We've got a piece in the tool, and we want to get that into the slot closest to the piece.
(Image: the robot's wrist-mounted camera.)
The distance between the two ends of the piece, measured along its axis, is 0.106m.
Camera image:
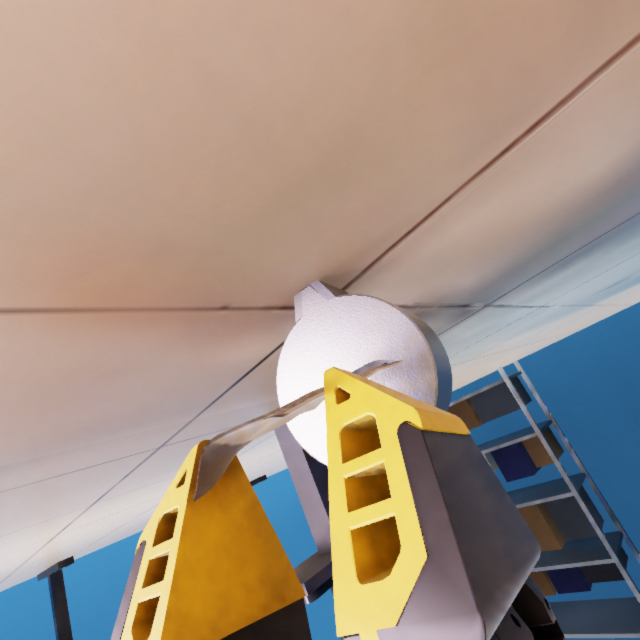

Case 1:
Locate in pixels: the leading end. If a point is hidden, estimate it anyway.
(355, 382)
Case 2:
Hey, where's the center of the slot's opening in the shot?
(347, 380)
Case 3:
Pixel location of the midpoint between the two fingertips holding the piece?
(272, 409)
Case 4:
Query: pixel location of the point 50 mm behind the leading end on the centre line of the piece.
(312, 403)
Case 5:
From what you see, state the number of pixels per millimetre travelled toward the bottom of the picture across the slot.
1.8
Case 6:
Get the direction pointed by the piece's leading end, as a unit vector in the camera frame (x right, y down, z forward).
[0.43, -0.02, 0.90]
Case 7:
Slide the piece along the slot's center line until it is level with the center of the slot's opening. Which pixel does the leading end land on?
(362, 381)
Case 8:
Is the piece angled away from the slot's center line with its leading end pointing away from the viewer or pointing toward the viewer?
away
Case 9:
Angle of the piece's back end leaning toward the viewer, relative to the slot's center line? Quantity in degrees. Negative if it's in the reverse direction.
+3
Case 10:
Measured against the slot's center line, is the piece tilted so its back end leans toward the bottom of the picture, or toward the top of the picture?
down
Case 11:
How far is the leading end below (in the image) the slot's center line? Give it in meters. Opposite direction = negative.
+0.001
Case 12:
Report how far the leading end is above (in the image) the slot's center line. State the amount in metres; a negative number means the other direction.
-0.001
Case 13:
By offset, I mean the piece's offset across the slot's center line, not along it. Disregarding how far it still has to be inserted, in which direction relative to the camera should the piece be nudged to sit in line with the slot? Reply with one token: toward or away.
away
